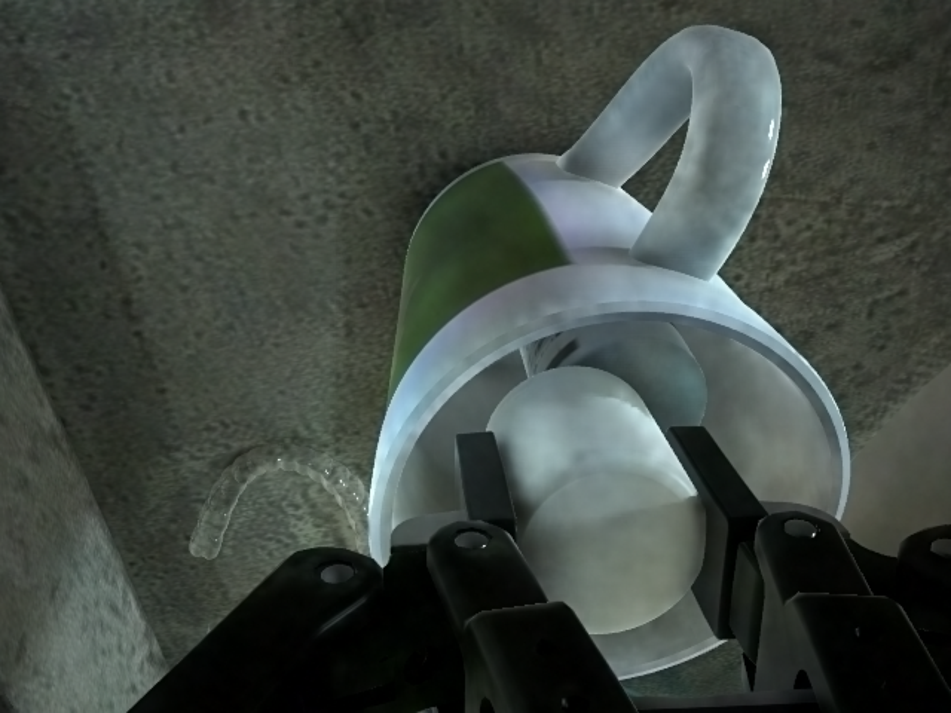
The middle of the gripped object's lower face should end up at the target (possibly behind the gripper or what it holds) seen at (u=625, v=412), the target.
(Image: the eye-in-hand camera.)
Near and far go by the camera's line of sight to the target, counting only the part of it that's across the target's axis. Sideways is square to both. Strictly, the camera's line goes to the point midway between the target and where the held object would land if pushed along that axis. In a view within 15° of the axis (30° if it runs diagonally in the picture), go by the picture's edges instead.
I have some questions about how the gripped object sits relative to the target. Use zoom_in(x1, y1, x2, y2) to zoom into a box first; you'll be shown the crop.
zoom_in(290, 213, 790, 713)
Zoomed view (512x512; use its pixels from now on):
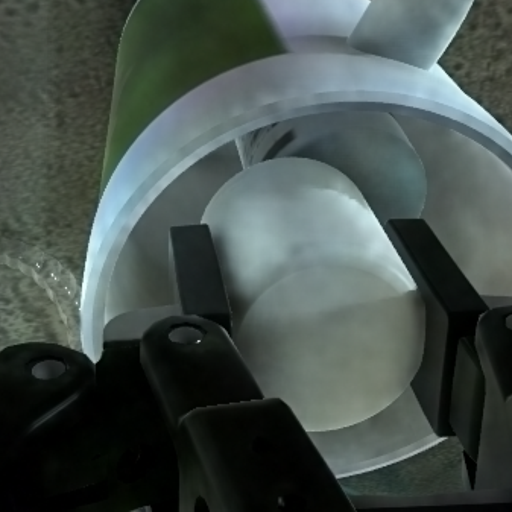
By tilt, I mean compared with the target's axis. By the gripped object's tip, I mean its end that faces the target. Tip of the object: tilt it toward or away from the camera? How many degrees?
Toward, 11.0°
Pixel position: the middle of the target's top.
(343, 204)
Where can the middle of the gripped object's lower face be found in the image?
(284, 238)
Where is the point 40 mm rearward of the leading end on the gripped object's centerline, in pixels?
(325, 347)
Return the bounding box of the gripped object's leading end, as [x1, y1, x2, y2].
[197, 157, 371, 314]
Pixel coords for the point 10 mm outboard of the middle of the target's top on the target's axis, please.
(356, 233)
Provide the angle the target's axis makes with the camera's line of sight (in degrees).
37.2 degrees
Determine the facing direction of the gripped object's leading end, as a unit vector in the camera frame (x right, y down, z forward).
[-0.06, -0.33, 0.94]
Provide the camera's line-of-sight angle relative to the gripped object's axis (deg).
26.8 degrees
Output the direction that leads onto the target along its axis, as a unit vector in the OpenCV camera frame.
[-0.10, -0.50, 0.86]
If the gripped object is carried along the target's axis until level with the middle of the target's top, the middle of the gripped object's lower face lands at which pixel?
(280, 224)
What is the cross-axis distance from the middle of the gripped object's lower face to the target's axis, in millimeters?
13.3 mm
